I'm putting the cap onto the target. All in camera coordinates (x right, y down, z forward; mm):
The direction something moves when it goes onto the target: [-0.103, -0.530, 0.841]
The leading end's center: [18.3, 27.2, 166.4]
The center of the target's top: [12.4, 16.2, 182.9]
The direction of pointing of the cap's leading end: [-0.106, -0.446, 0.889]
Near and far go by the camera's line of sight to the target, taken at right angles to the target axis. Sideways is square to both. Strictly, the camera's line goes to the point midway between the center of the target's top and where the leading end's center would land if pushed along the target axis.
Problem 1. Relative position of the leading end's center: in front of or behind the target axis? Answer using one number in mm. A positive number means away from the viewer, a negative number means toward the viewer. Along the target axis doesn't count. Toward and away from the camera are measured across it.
1.5
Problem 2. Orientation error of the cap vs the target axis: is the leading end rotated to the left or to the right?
left
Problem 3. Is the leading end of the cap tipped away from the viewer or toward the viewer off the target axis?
away
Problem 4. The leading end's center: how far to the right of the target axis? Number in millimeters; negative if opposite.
3.6
